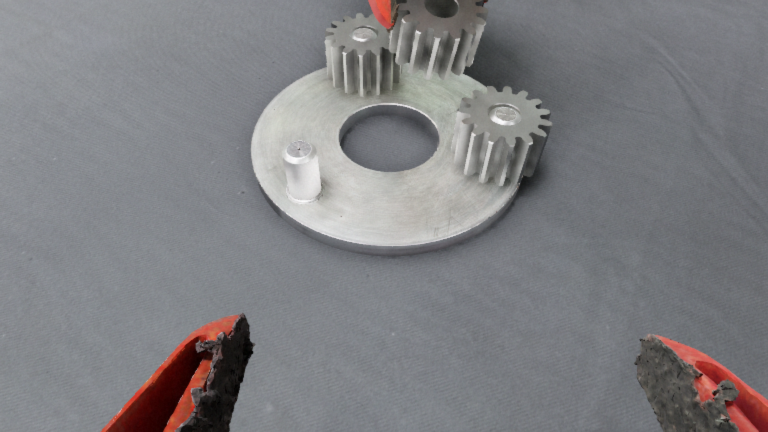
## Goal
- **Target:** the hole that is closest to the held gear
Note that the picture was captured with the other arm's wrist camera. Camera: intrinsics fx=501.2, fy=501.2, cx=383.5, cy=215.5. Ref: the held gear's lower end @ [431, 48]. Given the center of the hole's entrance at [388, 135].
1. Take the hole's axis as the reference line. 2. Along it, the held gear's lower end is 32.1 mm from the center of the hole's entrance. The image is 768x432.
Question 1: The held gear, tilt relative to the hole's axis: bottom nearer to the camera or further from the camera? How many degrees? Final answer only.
Further, 11 degrees

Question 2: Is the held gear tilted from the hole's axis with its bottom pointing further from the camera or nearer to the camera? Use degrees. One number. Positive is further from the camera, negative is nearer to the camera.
11

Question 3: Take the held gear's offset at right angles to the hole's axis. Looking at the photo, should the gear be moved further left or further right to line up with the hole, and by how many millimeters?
Further left, 18 mm

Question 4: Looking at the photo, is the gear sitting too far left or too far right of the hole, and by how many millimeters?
Too far right, 18 mm

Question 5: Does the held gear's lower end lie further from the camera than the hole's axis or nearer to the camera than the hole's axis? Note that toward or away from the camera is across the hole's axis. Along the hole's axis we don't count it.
Further

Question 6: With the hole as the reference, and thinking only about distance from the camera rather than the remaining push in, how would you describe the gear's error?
Further from the camera than the target

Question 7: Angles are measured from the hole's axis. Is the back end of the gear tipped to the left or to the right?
right

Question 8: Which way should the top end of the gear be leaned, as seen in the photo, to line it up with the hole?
Left

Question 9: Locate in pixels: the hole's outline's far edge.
[392, 103]

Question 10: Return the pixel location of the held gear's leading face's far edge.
[433, 18]

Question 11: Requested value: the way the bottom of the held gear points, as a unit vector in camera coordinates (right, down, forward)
[-0.10, 0.46, 0.88]

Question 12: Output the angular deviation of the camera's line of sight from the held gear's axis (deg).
48 degrees

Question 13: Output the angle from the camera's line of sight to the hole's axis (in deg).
48 degrees

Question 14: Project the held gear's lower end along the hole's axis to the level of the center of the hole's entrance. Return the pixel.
[426, 101]

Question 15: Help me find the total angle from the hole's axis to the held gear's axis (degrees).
13 degrees
